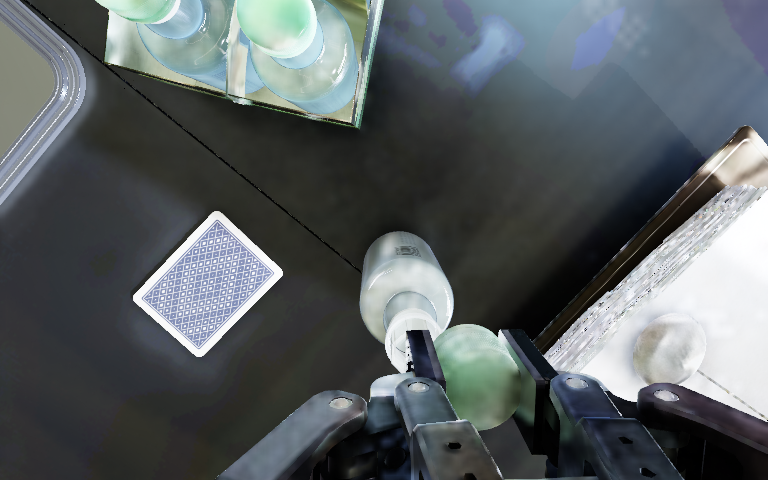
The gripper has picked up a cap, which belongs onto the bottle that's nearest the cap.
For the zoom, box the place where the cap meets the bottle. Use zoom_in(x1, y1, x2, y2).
zoom_in(310, 230, 540, 460)
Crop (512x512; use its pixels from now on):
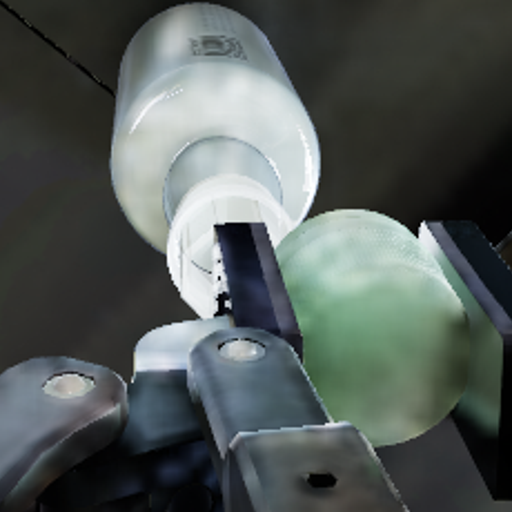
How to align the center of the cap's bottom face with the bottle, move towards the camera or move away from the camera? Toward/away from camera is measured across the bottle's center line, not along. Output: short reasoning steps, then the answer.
Leading end at (346,291), bottle at (237,276)
Gap along the axis ≈ 35.7 mm
Pushed straight on, it lands at (311,208)
Its miss has a component of 44.0 px towards the camera
Scale that way ≈ 5.5 px/mm
Offset = 44.0 / 5.5 = 8.0 mm
Answer: away
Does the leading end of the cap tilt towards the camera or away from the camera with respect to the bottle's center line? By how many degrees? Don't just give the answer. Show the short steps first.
Leading end at (346,291)
20 mm back along its center line: (378,360)
If it were straight, that would be at (373,355)
The difference has a component of 6.3 px away from the camera
At about 7.45 px/mm, that's 6.3 / 7.45 = 0.8 mm
Its back end leans asin(0.8 / 20) = 2° that way, so its leading end points towards the camera
Answer: towards, 2 degrees
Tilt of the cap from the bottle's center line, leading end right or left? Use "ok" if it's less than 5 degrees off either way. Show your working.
Leading end at (346,291)
20 mm back along its center line: (378,360)
If it were straight, that would be at (373,355)
The difference has a component of 3.6 px right
At about 8.03 px/mm, that's 3.6 / 8.03 = 0.4 mm
Its back end leans asin(0.4 / 20) = 1° that way, so its leading end points left
Answer: ok
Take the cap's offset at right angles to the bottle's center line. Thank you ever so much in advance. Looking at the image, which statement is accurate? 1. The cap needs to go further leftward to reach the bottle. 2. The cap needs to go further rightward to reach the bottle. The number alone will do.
1
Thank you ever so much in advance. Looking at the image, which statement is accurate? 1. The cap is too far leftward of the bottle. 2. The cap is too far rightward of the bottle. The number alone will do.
2
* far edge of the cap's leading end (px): (368,368)
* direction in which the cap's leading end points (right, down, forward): [-0.05, -0.20, 0.98]
